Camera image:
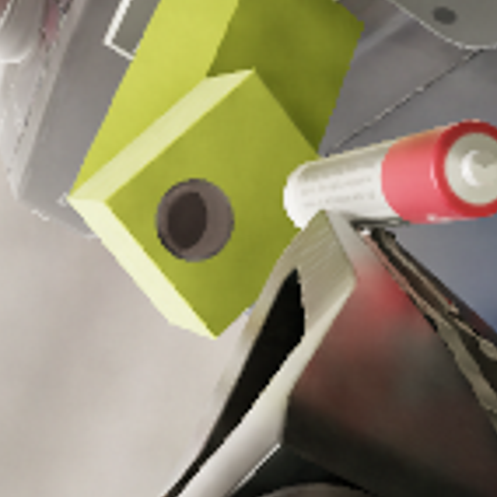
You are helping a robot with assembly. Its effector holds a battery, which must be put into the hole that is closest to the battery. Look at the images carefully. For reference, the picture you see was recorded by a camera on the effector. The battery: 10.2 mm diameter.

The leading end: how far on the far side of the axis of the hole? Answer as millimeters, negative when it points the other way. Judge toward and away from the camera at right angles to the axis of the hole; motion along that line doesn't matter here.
7.9

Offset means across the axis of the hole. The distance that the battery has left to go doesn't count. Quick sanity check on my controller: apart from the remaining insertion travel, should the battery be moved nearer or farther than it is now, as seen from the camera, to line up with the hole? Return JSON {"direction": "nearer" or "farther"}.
{"direction": "nearer"}

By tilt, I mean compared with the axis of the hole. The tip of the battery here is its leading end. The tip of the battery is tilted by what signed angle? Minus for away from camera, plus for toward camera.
-3°

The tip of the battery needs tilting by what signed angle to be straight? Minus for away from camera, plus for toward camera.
+3°

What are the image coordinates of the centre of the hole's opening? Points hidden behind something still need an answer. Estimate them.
(195,220)

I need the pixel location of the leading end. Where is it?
(317,198)

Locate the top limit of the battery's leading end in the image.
(319,161)

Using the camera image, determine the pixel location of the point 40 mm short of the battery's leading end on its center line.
(462,171)

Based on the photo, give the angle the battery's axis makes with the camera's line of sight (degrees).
23°

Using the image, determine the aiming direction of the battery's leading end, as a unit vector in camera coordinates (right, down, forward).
[-0.26, 0.06, 0.96]

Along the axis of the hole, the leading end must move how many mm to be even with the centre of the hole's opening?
27.5 mm

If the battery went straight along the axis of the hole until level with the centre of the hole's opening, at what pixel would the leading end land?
(244,193)

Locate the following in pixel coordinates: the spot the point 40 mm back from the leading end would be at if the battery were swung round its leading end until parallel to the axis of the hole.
(479,207)
